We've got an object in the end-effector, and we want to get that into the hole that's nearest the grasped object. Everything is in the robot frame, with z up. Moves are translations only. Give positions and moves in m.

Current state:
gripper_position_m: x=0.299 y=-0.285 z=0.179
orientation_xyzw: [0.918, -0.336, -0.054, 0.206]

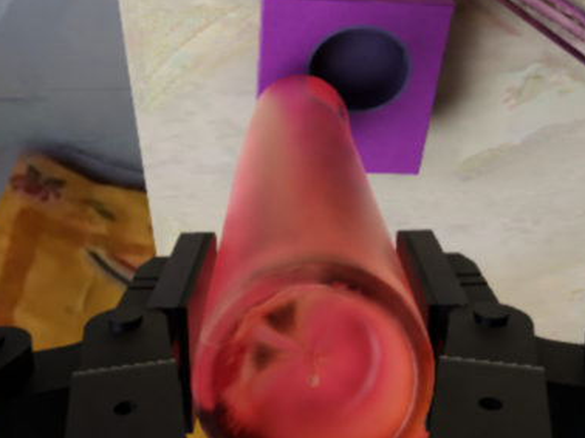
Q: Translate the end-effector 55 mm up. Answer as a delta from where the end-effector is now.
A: x=0.000 y=0.000 z=0.055
